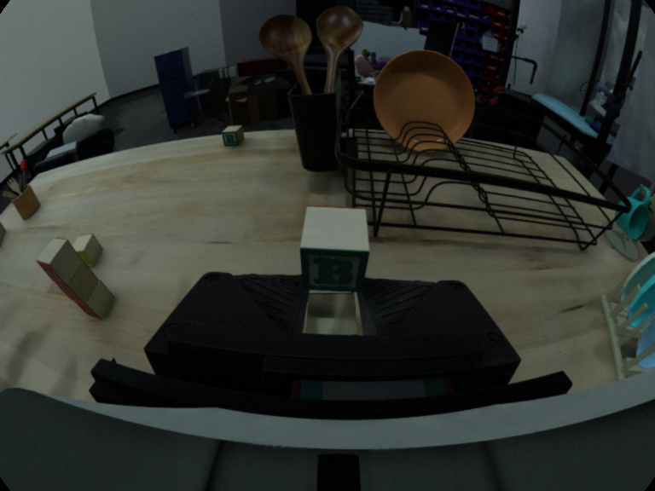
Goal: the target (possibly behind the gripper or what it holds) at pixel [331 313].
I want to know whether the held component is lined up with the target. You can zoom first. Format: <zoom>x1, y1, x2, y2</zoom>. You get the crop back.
<zoom>260, 190, 440, 370</zoom>
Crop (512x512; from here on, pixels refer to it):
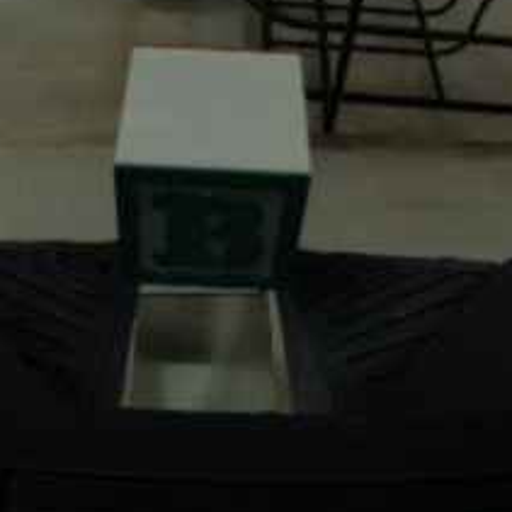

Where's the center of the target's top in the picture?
(203, 351)

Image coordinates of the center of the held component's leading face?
(208, 222)

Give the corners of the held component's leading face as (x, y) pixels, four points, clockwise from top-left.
(137, 160), (283, 168), (288, 291), (121, 283)

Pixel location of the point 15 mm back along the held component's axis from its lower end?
(211, 165)

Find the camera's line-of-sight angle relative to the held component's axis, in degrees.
40

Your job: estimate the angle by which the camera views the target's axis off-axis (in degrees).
30

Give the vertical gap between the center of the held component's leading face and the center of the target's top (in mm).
31.0

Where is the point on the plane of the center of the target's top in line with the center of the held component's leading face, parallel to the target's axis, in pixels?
(205, 313)

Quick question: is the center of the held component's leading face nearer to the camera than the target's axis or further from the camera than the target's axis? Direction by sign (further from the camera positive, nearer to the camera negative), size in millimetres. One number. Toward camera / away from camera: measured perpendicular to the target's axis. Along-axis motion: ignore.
9.5

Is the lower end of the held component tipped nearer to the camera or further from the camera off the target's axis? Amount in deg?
1° nearer

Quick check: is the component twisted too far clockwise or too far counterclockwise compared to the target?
clockwise

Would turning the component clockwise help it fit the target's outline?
No.
